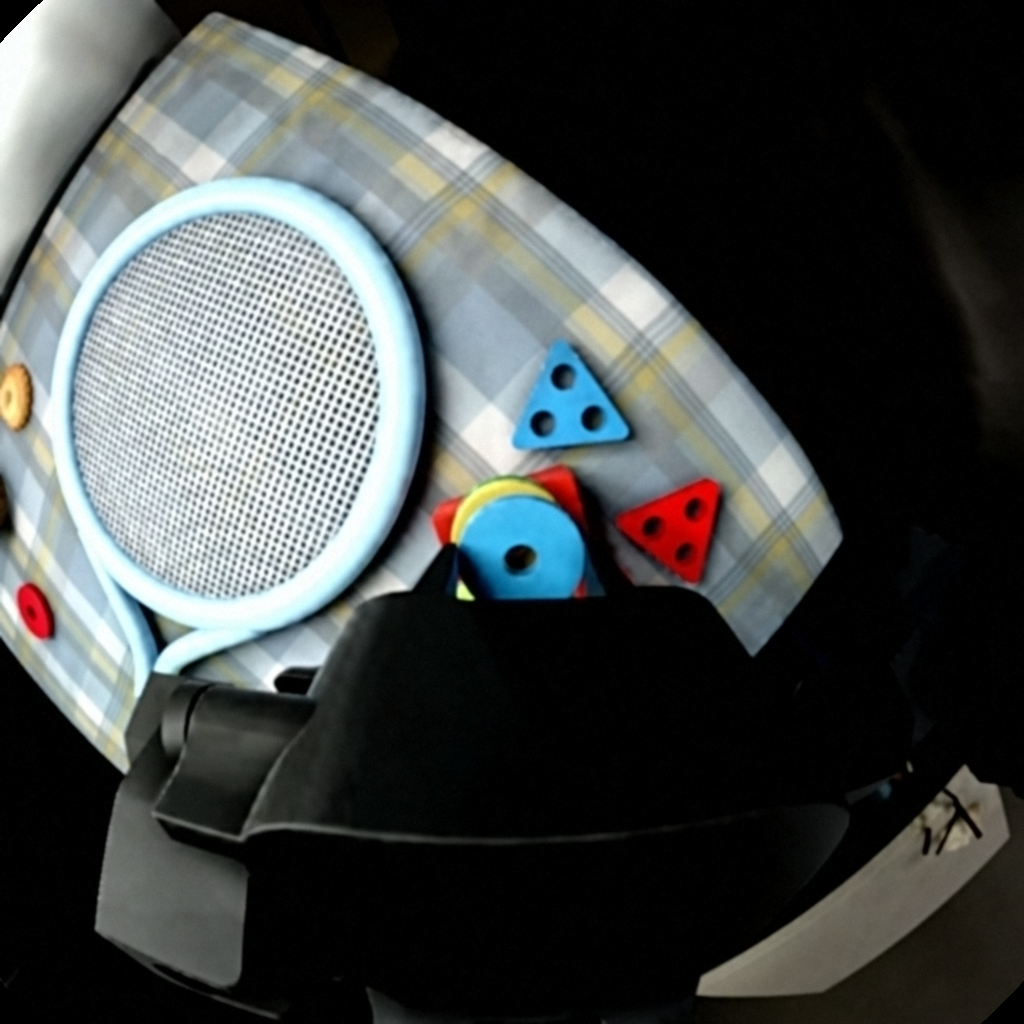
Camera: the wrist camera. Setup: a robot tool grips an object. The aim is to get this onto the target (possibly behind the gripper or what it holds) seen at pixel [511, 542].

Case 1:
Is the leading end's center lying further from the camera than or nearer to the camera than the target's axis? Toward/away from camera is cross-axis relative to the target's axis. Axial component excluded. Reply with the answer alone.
further

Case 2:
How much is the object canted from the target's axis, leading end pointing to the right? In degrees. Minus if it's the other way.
1

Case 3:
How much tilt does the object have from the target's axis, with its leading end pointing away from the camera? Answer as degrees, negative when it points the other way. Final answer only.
-1

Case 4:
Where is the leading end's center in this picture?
[520, 553]

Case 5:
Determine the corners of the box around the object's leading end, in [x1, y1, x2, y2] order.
[459, 493, 581, 608]

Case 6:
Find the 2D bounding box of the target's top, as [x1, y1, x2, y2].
[452, 483, 571, 597]

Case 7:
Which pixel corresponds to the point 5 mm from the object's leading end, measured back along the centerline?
[521, 558]

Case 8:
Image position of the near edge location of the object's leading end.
[514, 493]

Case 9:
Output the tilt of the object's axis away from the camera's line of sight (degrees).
20 degrees

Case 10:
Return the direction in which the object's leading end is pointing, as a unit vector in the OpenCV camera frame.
[-0.01, -0.26, 0.97]

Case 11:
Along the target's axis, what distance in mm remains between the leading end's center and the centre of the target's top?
5.5 mm

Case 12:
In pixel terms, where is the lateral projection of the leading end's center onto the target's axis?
[511, 546]

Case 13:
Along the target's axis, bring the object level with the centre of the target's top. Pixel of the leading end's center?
[520, 548]
